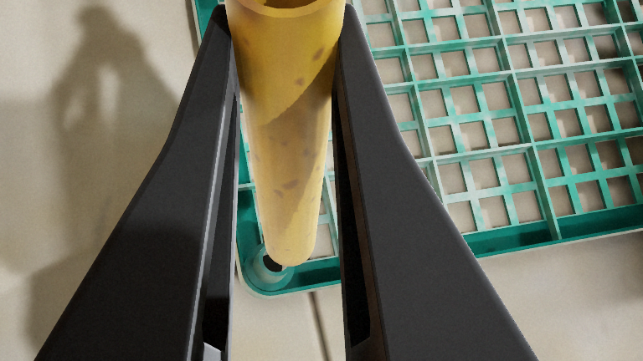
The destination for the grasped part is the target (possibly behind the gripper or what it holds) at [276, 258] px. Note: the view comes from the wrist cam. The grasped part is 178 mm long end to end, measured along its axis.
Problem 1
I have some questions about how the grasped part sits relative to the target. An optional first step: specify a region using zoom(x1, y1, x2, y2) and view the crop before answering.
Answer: zoom(220, 190, 350, 320)
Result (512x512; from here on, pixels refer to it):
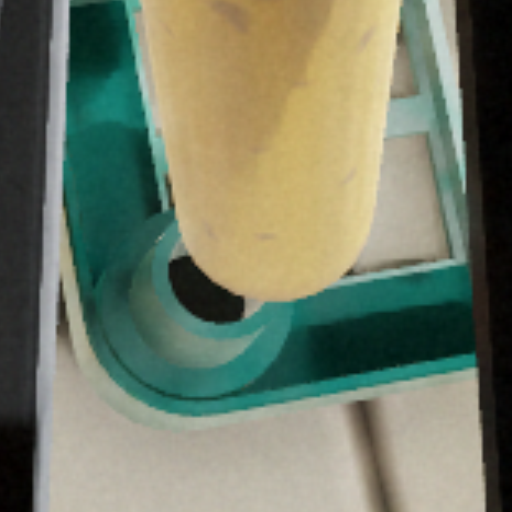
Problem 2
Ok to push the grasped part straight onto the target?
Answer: Not yet. Tilt the grasped part's rear end 8.8 degrees to the right and 2.8 degrees toward the bottom of the picture, pivoting on its bottom. Move the grasped part 0.6 mm to the left and 0.7 mm toward the bottom of the picture. Then slide it straight on.
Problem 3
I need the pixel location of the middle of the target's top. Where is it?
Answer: [221, 271]
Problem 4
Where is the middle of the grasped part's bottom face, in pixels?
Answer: [275, 205]
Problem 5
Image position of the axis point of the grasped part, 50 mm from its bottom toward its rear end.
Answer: [272, 62]
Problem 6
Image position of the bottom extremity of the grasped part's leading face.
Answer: [274, 302]
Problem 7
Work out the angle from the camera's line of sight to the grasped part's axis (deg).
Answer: 13.6 degrees
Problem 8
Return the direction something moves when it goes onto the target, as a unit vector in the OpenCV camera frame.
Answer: [-0.19, 0.27, 0.94]
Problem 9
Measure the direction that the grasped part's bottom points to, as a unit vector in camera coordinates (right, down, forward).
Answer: [-0.04, 0.32, 0.95]
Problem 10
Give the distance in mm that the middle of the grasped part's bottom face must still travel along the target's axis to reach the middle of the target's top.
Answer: Can't tell exactly when looking along the axis: probably 26 to 58 mm. A look from the side would help.
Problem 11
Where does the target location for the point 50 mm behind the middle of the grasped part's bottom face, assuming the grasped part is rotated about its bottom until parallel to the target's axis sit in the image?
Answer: [365, 93]
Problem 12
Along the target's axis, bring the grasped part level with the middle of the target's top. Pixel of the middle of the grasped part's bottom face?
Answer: [227, 265]
